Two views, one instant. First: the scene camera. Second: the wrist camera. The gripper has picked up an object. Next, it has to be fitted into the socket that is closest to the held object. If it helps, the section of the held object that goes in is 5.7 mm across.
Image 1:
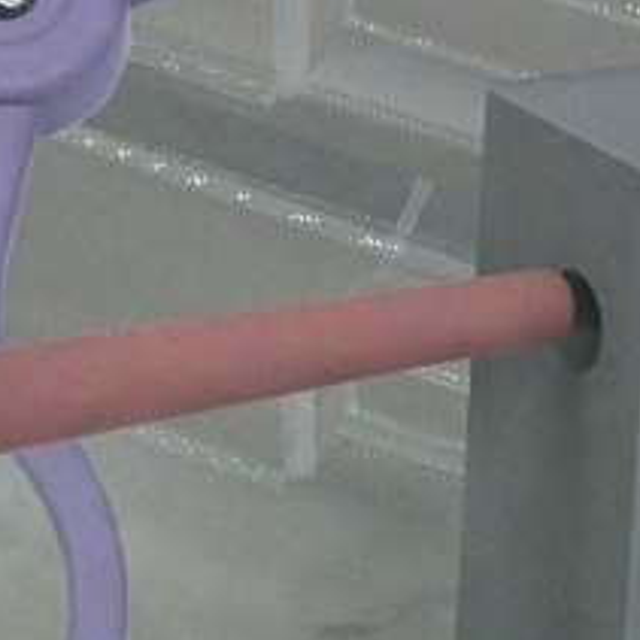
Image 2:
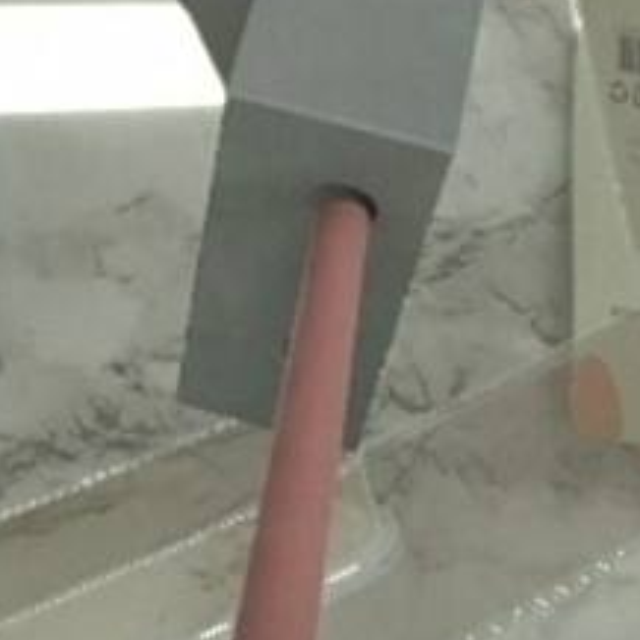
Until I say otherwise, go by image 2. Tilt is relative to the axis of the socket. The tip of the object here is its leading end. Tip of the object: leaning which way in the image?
Left
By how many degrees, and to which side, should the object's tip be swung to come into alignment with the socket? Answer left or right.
3 degrees, right
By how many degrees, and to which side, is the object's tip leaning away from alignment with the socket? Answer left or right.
3 degrees, left
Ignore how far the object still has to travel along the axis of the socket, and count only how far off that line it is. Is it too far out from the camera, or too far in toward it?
Too far in toward the camera, 1.5 mm.
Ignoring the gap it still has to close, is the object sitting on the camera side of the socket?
Yes
